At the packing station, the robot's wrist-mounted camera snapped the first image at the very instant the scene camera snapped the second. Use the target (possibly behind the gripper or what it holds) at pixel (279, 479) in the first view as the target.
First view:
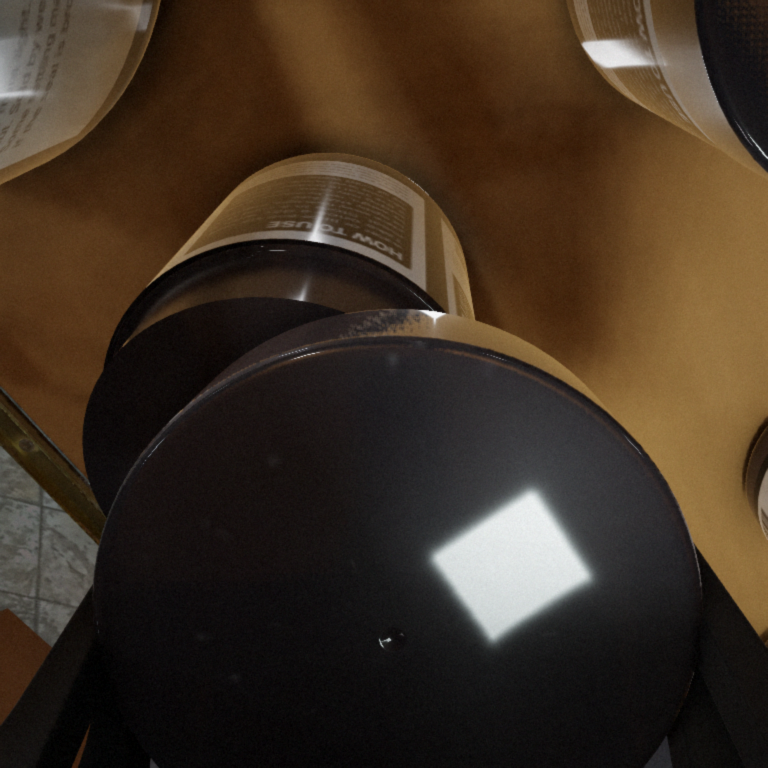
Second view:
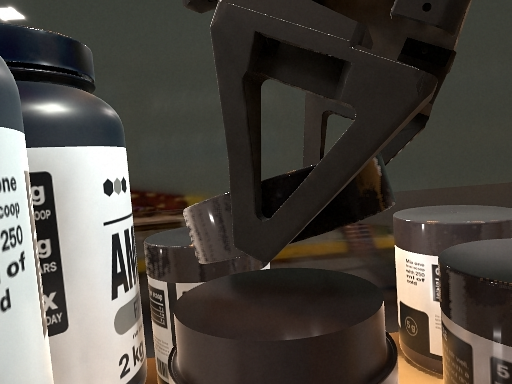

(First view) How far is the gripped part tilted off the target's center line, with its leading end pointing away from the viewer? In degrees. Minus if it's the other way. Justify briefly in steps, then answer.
Leading end at [395, 557]
20 mm back along its center line: [393, 621]
If it were straight, that would be at [392, 647]
The difference has a component of 21.9 px toward the viewer
At about 4.4 px/mm, that's 21.9 / 4.4 = 5.0 mm
Its rear end leans asin(5.0 / 20) = 14° that way, so its leading end points away from the viewer
Answer: +14

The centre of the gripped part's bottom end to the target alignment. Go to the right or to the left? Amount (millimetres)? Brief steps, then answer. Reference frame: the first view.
Leading end at [395, 557], target at [279, 479]
Gap along the axis ≈ 21.8 mm
Pushed straight on, it lands at [399, 484]
Its miss has a component of 118.3 px to the right
Scale that way ≈ 4.73 px/mm
Offset = 118.3 / 4.73 = 25.0 mm
Answer: 25.0 mm left

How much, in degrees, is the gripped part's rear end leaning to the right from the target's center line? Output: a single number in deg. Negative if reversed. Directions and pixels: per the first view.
-2
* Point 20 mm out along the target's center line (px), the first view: [261, 545]
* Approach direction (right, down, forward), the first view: [0.05, -0.50, 0.87]
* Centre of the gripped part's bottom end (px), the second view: [295, 231]
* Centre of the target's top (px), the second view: [277, 295]
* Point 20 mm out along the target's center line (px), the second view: [273, 247]
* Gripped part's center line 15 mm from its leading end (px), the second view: [285, 200]
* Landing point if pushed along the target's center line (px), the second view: [298, 277]

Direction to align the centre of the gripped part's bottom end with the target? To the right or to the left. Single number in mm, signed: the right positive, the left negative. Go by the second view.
-9.6
